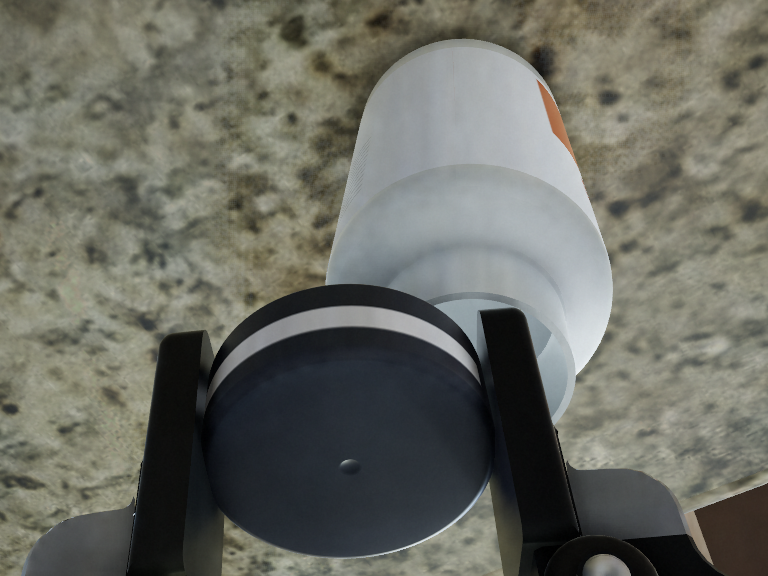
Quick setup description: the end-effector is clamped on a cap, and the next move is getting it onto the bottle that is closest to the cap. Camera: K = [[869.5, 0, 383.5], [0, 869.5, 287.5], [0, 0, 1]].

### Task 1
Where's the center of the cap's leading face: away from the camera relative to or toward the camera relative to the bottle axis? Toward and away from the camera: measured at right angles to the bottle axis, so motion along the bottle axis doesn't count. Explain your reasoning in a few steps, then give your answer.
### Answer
Leading end at (346, 393), bottle at (471, 380)
Gap along the axis ≈ 7.5 mm
Pushed straight on, it lands at (351, 363)
Its miss has a component of 10.3 px toward the camera
Scale that way ≈ 5.27 px/mm
Offset = 10.3 / 5.27 = 2.0 mm
Final answer: toward

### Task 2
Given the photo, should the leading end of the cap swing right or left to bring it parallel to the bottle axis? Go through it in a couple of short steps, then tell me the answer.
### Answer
Leading end at (346, 393)
10 mm back along its center line: (348, 443)
If it were straight, that would be at (339, 439)
The difference has a component of 8.9 px right
At about 7.34 px/mm, that's 8.9 / 7.34 = 1.2 mm
Its back end leans asin(1.2 / 10) = 7° that way, so its leading end points left
Final answer: right

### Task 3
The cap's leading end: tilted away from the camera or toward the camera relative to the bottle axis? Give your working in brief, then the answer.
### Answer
If it were straight, the cap would be seen about 38° from end-on
It's seen about 42° from end-on
Its back end leans 42 - 38 = 4° away from the camera, so its leading end points toward the camera
Final answer: toward
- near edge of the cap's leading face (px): (347, 281)
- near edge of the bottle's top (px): (479, 291)
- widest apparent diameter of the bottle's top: 207 px
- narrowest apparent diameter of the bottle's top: 165 px
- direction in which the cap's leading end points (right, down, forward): [-0.06, -0.58, 0.82]
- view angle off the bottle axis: 37 degrees
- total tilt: 8 degrees
